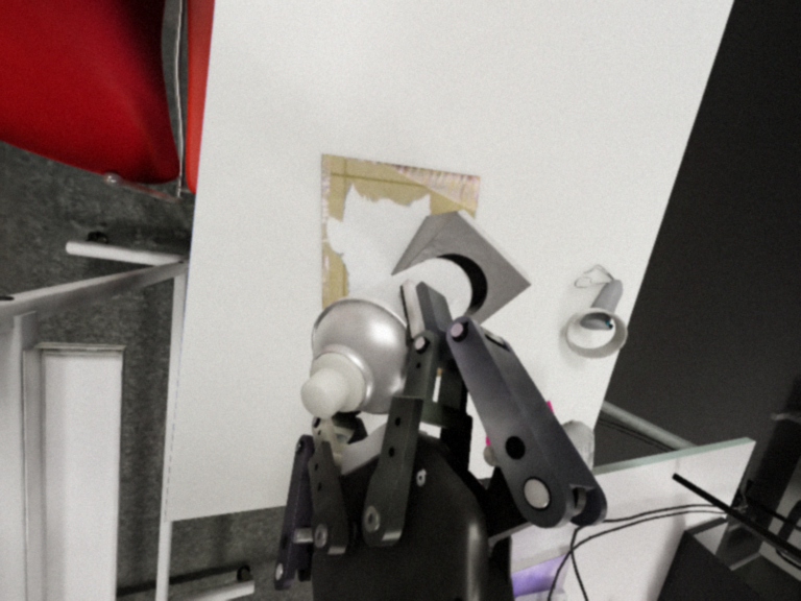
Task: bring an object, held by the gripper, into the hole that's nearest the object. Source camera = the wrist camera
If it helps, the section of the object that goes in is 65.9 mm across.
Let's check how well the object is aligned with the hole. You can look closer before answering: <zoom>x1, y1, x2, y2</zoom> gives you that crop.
<zoom>220, 240, 550, 570</zoom>
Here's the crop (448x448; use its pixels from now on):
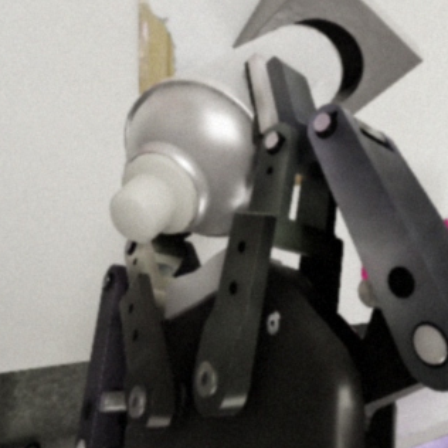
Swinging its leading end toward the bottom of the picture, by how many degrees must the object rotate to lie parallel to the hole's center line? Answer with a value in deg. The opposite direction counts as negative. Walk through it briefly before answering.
Leading end at [295, 70]
50 mm back along its center line: [273, 90]
If it were straight, that would be at [278, 95]
The difference has a component of 4.7 px toward the top of the picture
At about 1.55 px/mm, that's 4.7 / 1.55 = 3.0 mm
Its back end leans asin(3.0 / 50) = 3° that way, so its leading end points toward the bottom of the picture
Answer: -3
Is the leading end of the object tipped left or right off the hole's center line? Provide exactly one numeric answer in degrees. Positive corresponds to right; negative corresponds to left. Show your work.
Leading end at [295, 70]
50 mm back along its center line: [273, 90]
If it were straight, that would be at [278, 95]
The difference has a component of 5.0 px left
At about 1.63 px/mm, that's 5.0 / 1.63 = 3.1 mm
Its back end leans asin(3.1 / 50) = 4° that way, so its leading end points right
Answer: 4
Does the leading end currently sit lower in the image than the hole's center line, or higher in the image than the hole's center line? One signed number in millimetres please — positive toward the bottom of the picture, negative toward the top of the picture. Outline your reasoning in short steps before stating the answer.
Leading end at [295, 70], hole at [314, 65]
Gap along the axis ≈ 4.6 mm
Pushed straight in, it lands at [296, 68]
Its miss has a component of 4.7 px toward the bottom of the picture
Scale that way ≈ 1.32 px/mm
Offset = 4.7 / 1.32 = 3.6 mm
Answer: 3.6
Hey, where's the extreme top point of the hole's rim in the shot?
[317, 18]
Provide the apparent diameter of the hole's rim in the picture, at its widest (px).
95 px
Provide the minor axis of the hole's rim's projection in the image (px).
89 px
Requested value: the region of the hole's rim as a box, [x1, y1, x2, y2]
[269, 18, 363, 108]
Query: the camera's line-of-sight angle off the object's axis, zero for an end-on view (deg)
21°
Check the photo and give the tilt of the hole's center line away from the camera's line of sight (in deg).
20°
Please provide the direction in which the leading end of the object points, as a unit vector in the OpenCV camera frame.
[0.38, -0.27, 0.88]
